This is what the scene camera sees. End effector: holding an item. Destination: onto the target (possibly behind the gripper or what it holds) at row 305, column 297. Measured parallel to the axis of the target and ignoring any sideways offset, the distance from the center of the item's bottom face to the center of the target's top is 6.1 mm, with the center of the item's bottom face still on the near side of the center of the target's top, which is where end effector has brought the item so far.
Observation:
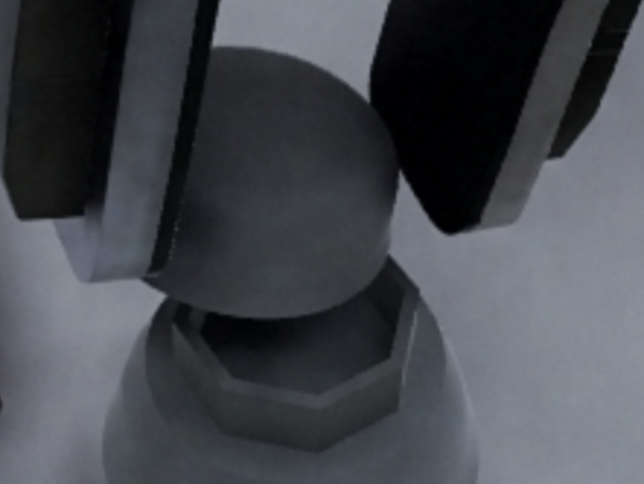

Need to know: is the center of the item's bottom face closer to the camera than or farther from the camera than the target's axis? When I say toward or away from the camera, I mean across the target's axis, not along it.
farther
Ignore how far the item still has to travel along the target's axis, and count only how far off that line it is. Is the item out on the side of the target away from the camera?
Yes
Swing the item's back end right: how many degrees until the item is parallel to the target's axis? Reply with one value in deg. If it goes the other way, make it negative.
-10
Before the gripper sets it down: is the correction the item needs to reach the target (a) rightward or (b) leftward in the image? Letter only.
a
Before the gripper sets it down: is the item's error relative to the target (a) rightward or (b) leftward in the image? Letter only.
b
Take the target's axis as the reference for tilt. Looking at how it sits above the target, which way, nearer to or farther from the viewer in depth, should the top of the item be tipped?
Toward the viewer
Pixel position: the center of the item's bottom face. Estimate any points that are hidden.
(239, 205)
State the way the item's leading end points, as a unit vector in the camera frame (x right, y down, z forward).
[-0.20, 0.74, 0.64]
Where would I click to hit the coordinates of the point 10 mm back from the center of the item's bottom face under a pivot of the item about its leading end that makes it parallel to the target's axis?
(240, 133)
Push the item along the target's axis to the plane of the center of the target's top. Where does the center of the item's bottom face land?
(239, 246)
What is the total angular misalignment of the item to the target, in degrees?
12
